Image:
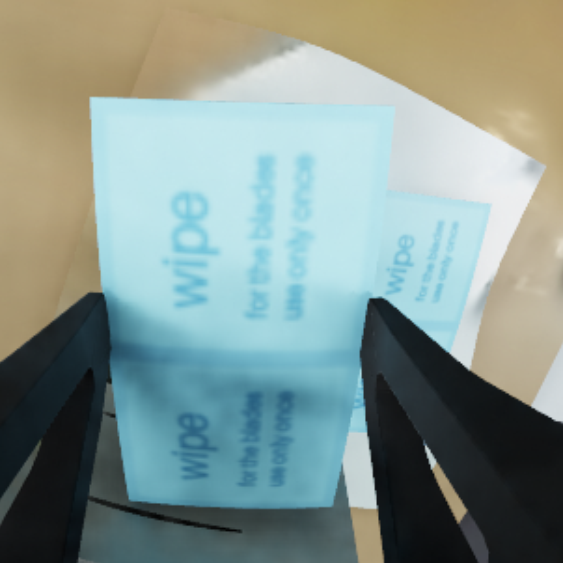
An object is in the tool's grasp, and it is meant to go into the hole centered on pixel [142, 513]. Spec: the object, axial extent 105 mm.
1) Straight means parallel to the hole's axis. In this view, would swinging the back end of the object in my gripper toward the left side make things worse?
Yes
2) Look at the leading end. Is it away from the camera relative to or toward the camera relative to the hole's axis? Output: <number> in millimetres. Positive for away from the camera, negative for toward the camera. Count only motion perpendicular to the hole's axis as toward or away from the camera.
8.4
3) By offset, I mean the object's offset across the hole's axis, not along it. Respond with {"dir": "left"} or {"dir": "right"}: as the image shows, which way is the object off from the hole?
{"dir": "right"}
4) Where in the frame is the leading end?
[230, 507]
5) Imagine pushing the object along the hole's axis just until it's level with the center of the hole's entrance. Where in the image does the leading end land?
[222, 521]
